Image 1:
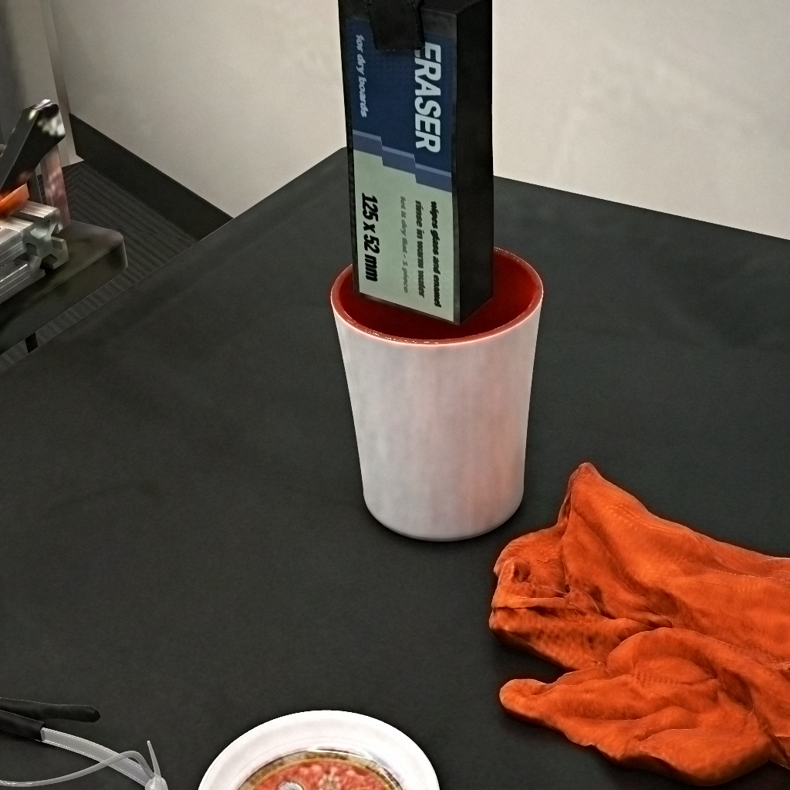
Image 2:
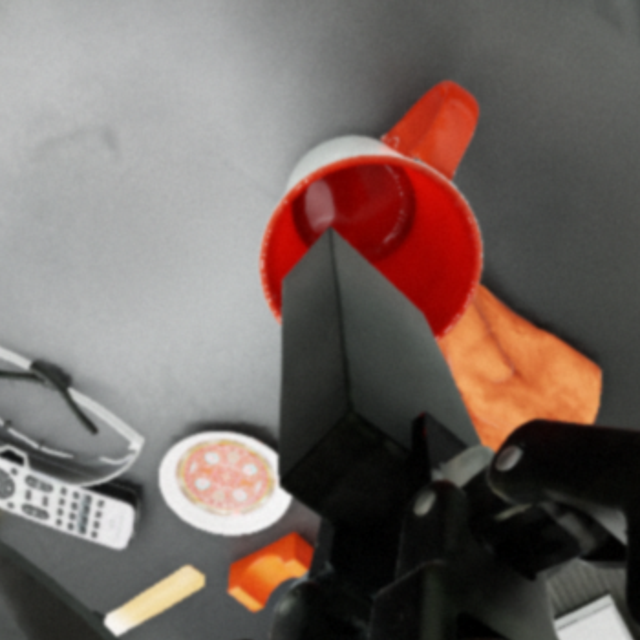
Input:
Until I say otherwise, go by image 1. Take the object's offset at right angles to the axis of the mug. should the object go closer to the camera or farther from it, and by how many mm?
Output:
farther from the camera, 12 mm

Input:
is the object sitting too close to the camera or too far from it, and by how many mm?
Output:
too close to the camera, 12 mm

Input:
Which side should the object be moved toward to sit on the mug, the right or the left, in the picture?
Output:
right
